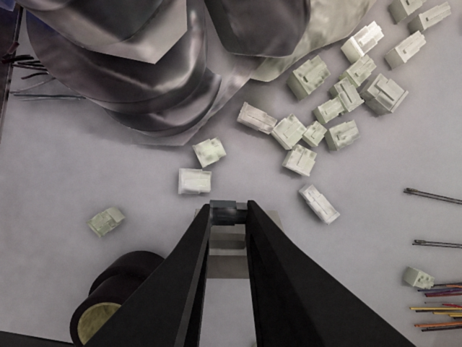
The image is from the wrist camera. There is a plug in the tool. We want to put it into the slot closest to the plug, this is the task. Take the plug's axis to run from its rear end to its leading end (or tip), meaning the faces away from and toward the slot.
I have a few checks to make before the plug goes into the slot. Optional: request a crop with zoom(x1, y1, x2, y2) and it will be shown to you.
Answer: zoom(180, 170, 280, 270)
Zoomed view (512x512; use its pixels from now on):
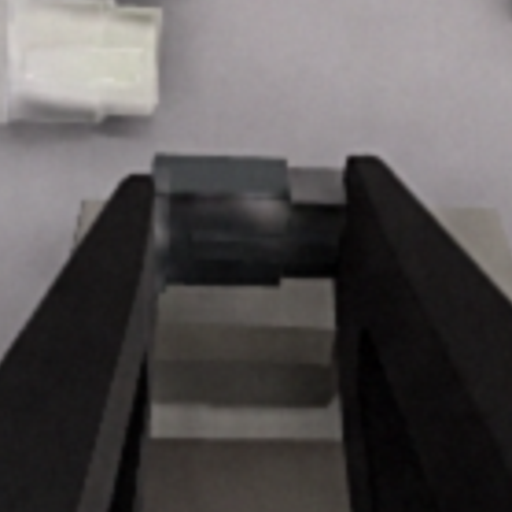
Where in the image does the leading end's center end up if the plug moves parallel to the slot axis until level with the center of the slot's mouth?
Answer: (240, 360)
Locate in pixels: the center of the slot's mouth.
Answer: (240, 363)
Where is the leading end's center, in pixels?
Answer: (245, 270)
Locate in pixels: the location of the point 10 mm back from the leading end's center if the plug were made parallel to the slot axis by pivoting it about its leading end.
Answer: (249, 202)
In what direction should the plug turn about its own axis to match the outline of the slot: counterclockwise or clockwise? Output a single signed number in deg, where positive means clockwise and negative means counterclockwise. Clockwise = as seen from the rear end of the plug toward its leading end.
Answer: 1
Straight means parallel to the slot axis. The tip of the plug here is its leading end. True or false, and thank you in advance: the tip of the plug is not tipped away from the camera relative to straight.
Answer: True
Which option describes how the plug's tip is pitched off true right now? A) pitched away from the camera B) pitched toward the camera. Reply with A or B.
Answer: B
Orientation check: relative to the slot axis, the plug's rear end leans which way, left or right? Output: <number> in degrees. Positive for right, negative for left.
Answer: 1
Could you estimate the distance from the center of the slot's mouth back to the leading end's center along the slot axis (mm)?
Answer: 15.7
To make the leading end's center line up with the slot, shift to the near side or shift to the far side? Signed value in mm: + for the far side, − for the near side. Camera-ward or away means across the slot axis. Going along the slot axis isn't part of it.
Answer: -0.4
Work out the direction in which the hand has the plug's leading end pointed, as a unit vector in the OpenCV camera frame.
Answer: [-0.08, 0.88, 0.47]
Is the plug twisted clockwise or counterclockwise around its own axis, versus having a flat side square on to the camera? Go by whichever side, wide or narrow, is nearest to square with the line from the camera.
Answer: Counterclockwise
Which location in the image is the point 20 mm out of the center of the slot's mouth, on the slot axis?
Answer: (248, 245)
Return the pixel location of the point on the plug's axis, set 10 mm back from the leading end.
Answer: (252, 193)
